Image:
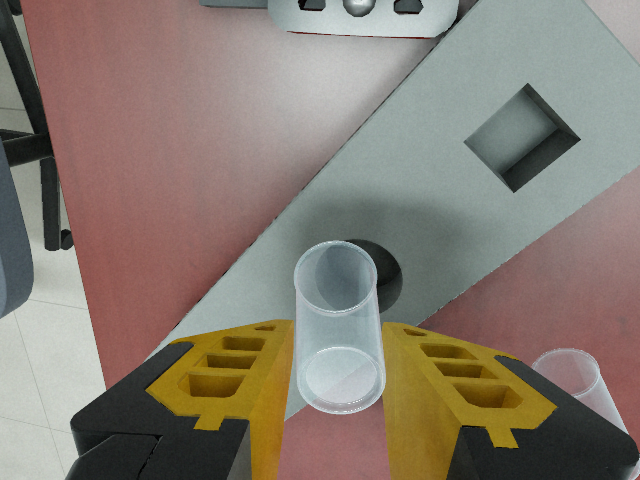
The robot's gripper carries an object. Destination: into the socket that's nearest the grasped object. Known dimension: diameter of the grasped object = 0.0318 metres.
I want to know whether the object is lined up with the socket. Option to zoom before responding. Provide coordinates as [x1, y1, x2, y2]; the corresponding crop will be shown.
[190, 150, 430, 390]
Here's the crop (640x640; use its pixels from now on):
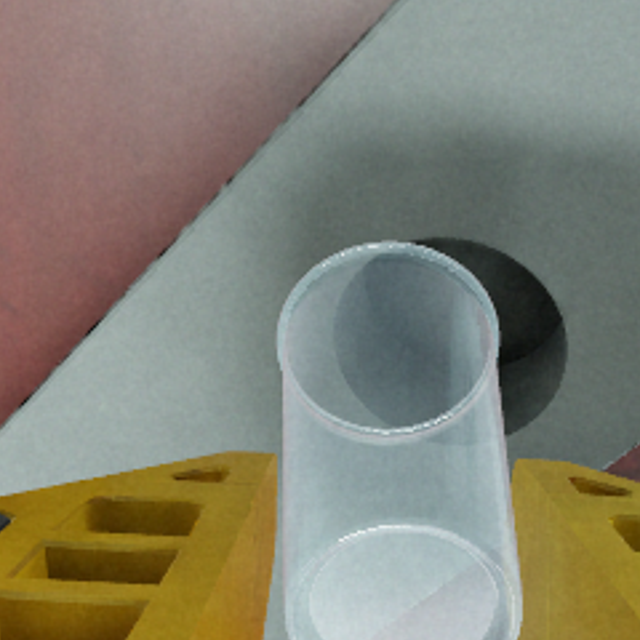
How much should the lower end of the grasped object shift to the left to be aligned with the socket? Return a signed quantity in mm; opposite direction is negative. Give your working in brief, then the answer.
Leading end at (387, 341), socket at (447, 345)
Gap along the axis ≈ 8.8 mm
Pushed straight in, it lands at (398, 313)
Its miss has a component of 57.3 px to the left
Scale that way ≈ 6.65 px/mm
Offset = 57.3 / 6.65 = 8.6 mm
Answer: -8.6
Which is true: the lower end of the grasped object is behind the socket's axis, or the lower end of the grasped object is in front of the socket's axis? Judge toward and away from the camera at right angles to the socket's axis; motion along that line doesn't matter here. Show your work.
Leading end at (387, 341), socket at (447, 345)
Gap along the axis ≈ 8.8 mm
Pushed straight in, it lands at (398, 313)
Its miss has a component of 15.7 px toward the viewer
Scale that way ≈ 5.79 px/mm
Offset = 15.7 / 5.79 = 2.7 mm
Answer: In front
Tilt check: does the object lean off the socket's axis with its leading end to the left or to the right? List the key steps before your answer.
Leading end at (387, 341)
50 mm back along its center line: (401, 582)
If it were straight, that would be at (302, 572)
The difference has a component of 97.5 px to the right
At about 9.77 px/mm, that's 97.5 / 9.77 = 10.0 mm
Its back end leans asin(10.0 / 50) = 12° that way, so its leading end points to the left
Answer: Left
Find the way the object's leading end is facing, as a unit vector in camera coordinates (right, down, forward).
[0.01, -0.41, 0.91]
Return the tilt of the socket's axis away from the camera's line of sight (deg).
30
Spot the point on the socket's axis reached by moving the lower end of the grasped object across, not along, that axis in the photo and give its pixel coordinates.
(440, 375)
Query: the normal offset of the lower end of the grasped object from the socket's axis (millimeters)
9.0
